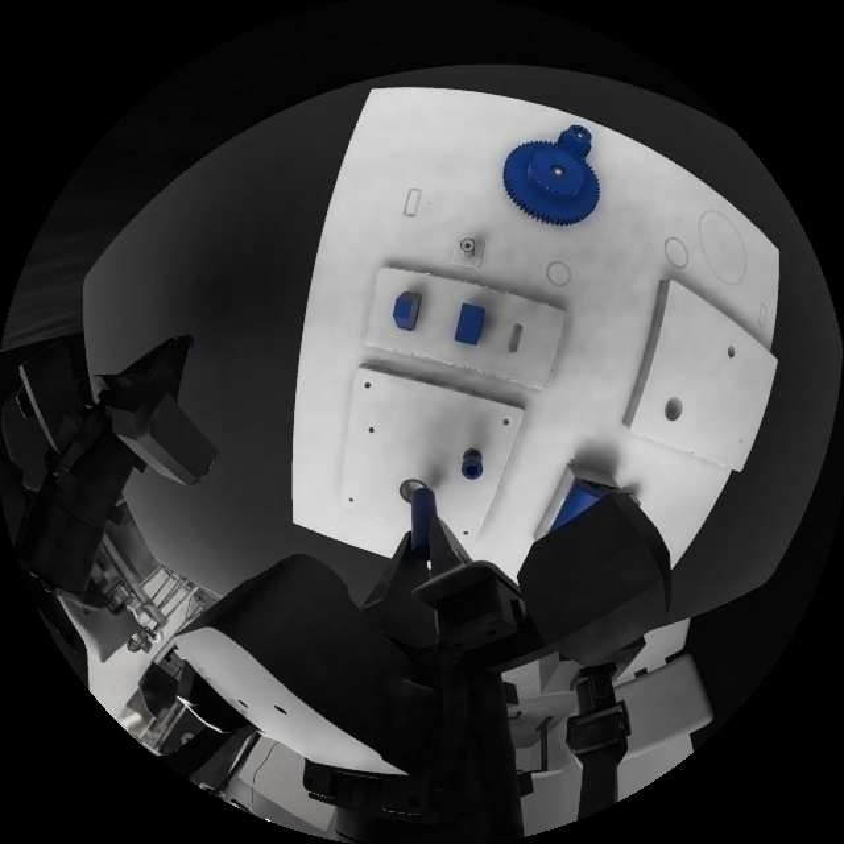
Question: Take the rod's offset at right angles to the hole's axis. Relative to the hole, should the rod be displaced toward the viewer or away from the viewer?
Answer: Away from the viewer

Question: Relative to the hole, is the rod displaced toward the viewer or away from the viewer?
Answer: Toward the viewer

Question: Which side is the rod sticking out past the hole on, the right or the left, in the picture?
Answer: right

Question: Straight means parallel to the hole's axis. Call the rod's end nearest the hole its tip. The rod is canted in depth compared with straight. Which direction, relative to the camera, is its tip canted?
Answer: Toward the camera

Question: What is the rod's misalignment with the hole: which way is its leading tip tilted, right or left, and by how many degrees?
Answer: Left, 14.0 degrees

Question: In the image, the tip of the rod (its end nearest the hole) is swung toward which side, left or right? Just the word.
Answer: left

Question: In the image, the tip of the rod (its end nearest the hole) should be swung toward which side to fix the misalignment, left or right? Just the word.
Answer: right
